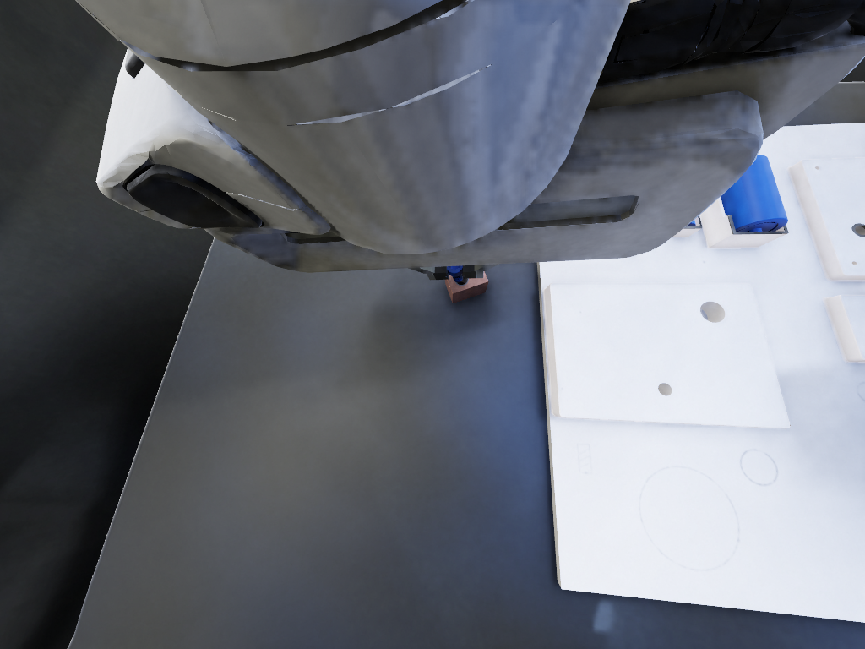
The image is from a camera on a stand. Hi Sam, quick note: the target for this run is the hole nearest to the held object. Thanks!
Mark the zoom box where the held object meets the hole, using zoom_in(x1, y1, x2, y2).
zoom_in(410, 220, 510, 320)
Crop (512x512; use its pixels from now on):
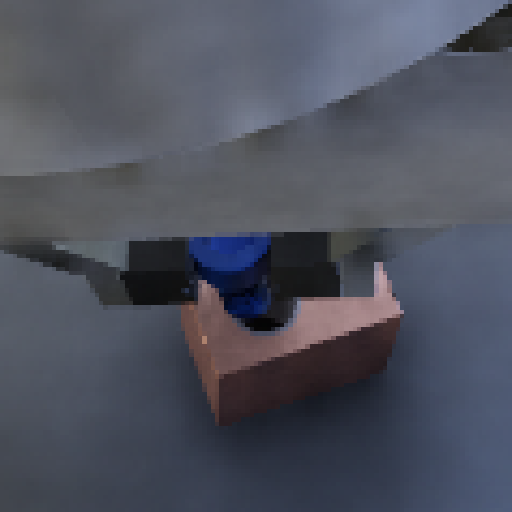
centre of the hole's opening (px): (265, 303)
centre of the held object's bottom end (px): (247, 297)
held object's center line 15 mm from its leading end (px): (240, 262)
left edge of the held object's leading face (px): (221, 297)
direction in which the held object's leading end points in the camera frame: [0.17, 0.17, 0.97]
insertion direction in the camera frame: [0.08, 0.24, 0.97]
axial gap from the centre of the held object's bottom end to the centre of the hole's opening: 2.3 mm
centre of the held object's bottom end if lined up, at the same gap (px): (265, 298)
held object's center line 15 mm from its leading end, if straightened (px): (248, 255)
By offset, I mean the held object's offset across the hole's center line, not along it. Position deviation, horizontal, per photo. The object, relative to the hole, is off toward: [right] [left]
Left
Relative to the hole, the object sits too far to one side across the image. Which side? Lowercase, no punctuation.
left
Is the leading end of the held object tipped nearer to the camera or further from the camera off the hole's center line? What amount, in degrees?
4° further
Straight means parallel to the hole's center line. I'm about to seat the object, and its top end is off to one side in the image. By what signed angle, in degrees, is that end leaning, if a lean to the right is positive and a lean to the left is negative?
-5°
